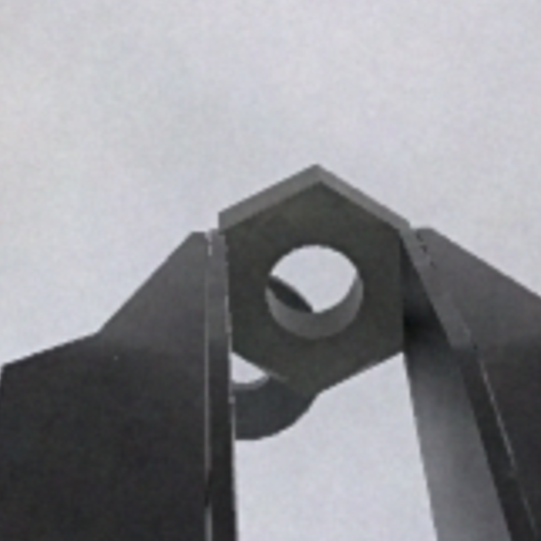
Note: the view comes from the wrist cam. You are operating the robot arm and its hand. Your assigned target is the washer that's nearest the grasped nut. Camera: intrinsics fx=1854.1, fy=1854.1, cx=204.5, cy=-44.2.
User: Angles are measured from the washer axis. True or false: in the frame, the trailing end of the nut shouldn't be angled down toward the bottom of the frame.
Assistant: True
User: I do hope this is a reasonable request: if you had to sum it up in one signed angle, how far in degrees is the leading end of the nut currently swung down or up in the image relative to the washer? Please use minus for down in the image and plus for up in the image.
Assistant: +10°
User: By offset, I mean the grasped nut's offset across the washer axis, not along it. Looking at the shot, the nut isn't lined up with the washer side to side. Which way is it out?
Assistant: Right
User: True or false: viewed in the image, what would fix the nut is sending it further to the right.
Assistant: False
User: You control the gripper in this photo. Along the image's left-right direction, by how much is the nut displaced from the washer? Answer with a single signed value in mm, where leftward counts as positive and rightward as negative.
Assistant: -5 mm
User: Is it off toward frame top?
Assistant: Yes
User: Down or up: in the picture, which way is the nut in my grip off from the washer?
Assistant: up
